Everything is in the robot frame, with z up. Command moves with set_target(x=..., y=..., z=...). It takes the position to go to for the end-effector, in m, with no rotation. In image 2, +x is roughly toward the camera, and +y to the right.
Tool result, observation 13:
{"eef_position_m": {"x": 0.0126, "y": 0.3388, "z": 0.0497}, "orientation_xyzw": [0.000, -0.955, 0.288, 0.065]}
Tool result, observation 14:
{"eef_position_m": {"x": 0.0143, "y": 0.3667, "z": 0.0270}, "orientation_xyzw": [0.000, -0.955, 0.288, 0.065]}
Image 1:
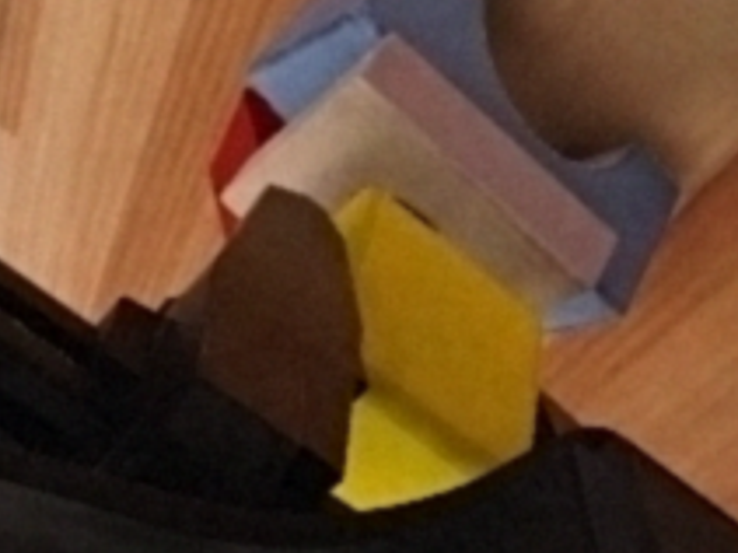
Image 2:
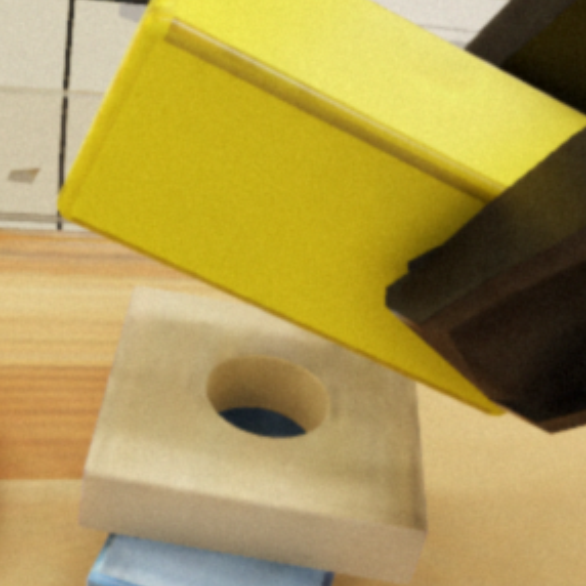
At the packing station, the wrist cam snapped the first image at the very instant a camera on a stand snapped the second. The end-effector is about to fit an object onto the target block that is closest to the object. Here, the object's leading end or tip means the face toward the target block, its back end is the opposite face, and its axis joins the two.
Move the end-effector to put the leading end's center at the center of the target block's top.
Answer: set_target(x=0.0140, y=0.3667, z=0.0033)

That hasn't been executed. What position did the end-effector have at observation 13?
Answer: {"x": 0.0126, "y": 0.3388, "z": 0.0497}

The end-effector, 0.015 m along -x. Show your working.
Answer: Now at {"x": 0.0143, "y": 0.3667, "z": 0.0270}
Move by {"x": -0.0150, "y": 0.0000, "z": 0.0000}
x: 0.0143 - 0.0150 = -0.0007
y: 0.3667 + 0.0000 = 0.3667
z: 0.0270 + 0.0000 = 0.0270
Answer: set_target(x=-0.0007, y=0.3667, z=0.0270)
